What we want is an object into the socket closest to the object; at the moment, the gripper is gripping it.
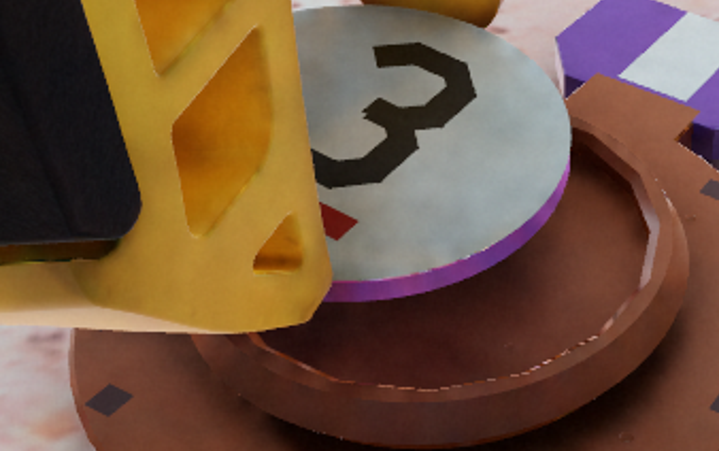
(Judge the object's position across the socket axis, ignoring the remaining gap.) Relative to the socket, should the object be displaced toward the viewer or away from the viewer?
Toward the viewer
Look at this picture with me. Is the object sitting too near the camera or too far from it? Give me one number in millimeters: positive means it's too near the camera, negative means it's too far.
-5 mm
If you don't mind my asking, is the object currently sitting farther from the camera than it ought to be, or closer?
farther
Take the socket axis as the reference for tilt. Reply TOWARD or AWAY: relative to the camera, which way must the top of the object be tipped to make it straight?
AWAY
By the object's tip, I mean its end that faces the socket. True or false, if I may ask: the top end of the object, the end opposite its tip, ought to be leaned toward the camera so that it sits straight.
False
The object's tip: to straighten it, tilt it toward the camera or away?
Toward, by 4°.
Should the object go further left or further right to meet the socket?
right
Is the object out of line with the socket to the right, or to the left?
left
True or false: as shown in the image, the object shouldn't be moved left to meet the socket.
True
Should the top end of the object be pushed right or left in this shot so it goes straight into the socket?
Left.
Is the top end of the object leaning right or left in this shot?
Right.
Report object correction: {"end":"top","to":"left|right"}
{"end":"top","to":"left"}
